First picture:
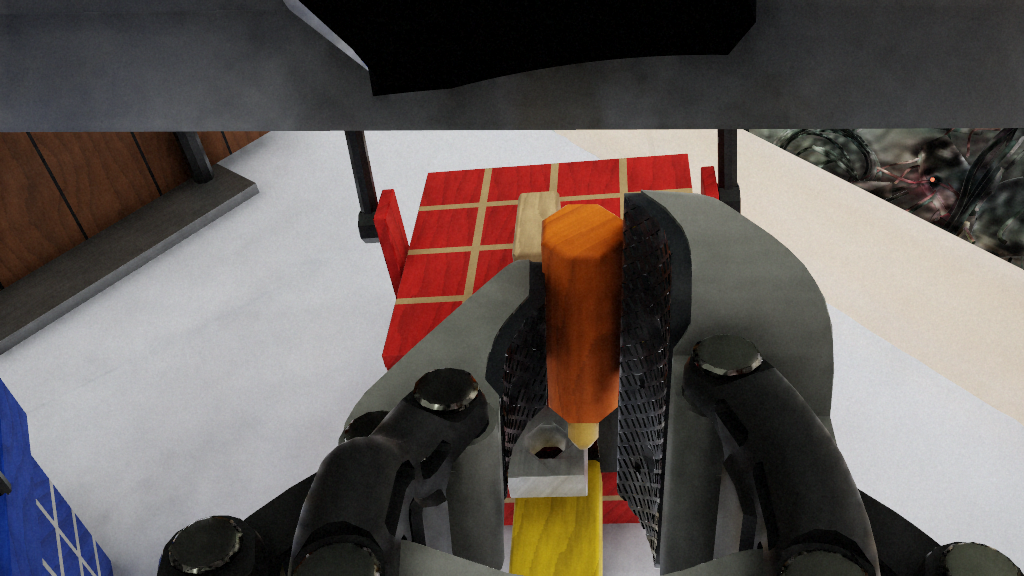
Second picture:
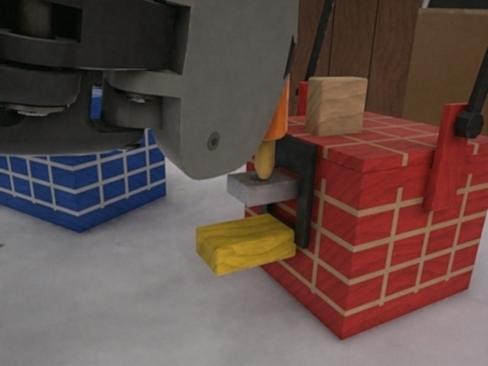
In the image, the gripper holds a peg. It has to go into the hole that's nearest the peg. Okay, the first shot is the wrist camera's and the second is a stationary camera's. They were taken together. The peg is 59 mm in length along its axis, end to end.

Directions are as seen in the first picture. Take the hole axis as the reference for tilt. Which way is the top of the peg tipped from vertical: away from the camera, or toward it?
toward
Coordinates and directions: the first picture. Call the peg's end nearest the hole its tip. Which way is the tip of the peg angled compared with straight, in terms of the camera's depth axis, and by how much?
Away from the camera, 5°
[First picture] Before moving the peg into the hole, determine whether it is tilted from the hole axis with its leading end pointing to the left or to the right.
Left
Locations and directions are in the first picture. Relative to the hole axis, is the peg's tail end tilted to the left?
No
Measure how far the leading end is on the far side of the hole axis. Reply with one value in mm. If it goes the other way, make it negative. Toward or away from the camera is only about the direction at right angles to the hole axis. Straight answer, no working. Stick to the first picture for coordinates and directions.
-4.2
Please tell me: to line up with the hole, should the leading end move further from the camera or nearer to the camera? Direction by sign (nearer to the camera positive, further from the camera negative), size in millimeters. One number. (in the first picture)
-4.2
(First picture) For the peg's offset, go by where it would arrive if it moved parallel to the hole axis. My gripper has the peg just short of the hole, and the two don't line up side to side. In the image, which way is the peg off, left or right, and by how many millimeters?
Right, 7.3 mm
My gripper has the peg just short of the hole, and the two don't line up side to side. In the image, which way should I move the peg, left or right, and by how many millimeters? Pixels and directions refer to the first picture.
Left, 7.3 mm
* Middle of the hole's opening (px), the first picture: (546, 441)
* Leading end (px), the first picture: (583, 443)
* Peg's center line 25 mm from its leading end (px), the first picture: (583, 365)
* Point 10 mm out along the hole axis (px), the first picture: (541, 410)
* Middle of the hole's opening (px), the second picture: (259, 177)
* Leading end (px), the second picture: (264, 177)
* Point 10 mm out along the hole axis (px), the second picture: (260, 149)
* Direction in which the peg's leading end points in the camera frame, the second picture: [0.00, 0.90, 0.43]
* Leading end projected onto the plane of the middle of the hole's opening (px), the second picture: (263, 185)
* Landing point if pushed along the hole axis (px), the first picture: (584, 452)
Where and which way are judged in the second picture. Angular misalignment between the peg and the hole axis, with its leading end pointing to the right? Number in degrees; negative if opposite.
+1
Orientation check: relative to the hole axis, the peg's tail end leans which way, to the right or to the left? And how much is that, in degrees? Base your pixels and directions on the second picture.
1° left
